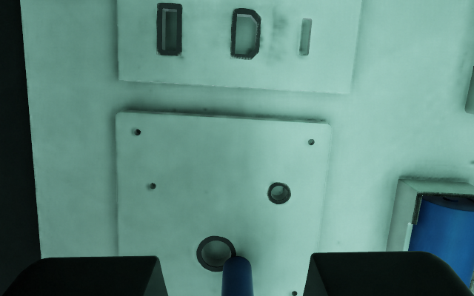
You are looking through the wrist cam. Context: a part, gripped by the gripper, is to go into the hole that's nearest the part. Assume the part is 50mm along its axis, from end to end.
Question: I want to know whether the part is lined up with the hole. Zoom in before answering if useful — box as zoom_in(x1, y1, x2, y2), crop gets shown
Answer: zoom_in(180, 186, 290, 296)
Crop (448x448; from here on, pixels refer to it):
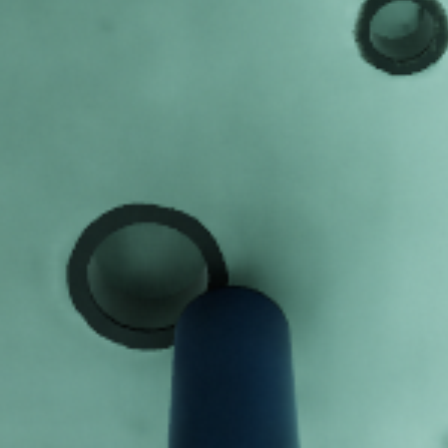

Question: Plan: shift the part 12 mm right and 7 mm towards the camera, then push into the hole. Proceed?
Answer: Not yet. That move goes the wrong way. Move the part 12 mm left and 7 mm towards the camera. Then guide it straight in.
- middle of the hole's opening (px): (147,278)
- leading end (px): (232,336)
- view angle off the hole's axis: 31°
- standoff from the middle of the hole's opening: 3 mm
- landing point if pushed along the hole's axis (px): (232,324)
